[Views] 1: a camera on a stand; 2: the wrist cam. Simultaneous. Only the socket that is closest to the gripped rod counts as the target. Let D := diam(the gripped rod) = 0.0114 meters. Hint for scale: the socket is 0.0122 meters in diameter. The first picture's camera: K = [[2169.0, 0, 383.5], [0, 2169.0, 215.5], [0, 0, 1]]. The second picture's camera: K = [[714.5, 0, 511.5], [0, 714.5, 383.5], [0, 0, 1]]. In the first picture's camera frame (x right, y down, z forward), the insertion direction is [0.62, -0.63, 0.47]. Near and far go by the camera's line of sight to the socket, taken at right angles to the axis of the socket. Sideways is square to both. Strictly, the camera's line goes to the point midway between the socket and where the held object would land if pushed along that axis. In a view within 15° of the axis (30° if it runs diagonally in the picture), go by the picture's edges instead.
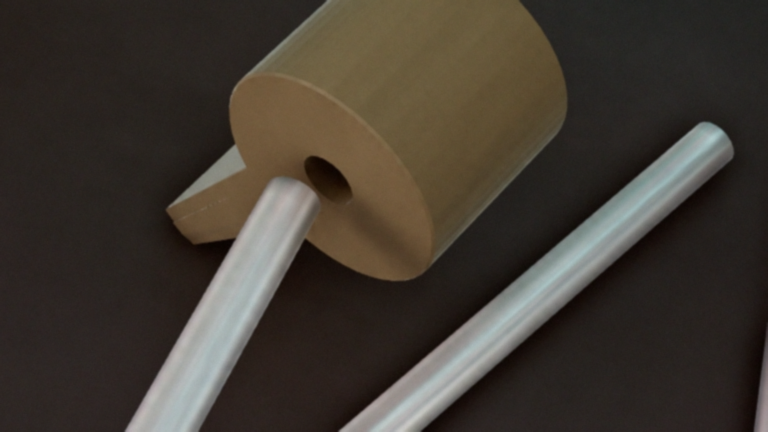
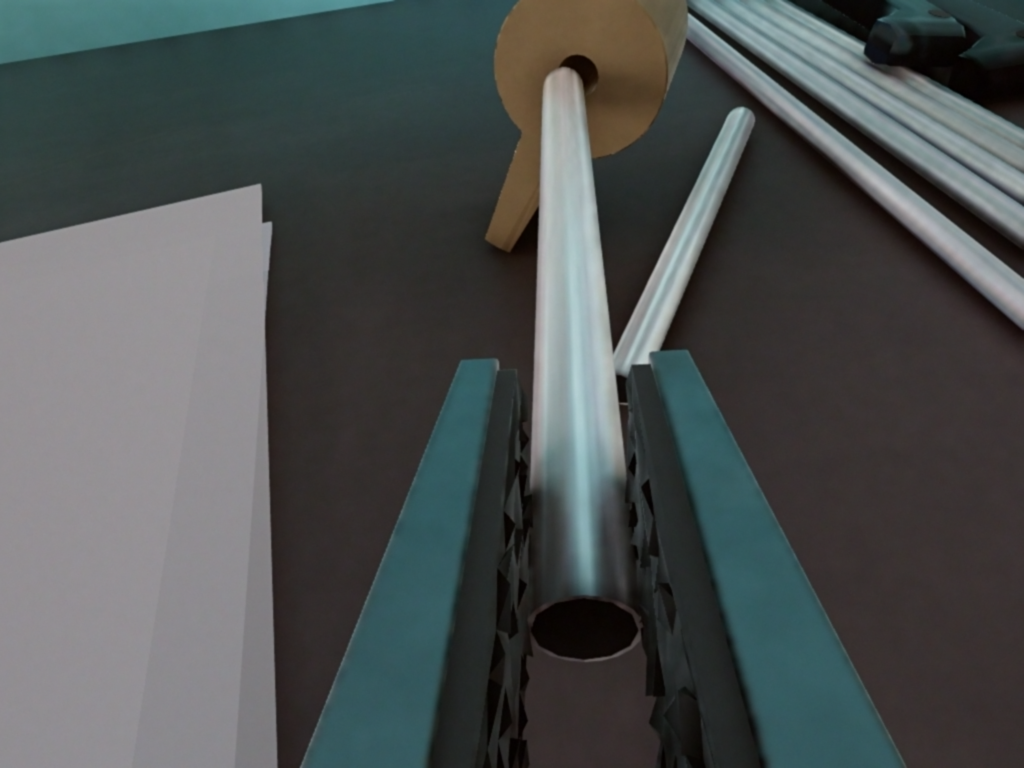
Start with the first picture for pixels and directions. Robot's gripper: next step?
Tilt the gripped rod's rear end 13 deg toward the top of the picture and 9 deg away from the viewer, pivoting on its leading end. Shift the gripped rod 0.0024 m toward the bottom of the picture and 0.0013 m toward the viewer. Then slide it straight in.
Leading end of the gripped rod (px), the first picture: (294, 196)
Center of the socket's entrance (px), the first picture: (328, 180)
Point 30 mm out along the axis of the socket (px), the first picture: (228, 278)
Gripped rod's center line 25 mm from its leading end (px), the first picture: (240, 291)
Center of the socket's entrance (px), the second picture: (577, 76)
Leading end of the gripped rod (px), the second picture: (563, 88)
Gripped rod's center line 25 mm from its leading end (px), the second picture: (564, 117)
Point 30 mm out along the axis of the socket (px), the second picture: (551, 119)
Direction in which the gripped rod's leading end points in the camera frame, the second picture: [0.04, -0.63, 0.78]
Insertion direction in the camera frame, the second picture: [0.30, -0.67, 0.68]
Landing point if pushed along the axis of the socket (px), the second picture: (569, 78)
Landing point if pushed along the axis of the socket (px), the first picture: (317, 174)

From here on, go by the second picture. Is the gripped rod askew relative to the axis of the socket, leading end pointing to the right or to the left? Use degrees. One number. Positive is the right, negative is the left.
-15

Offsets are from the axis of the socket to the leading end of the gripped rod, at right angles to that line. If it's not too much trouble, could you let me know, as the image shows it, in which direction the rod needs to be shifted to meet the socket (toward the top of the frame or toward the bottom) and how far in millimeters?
Toward the top of the frame, 0.9 mm

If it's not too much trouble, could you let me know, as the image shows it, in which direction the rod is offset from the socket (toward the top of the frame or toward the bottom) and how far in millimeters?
Toward the bottom of the frame, 0.9 mm
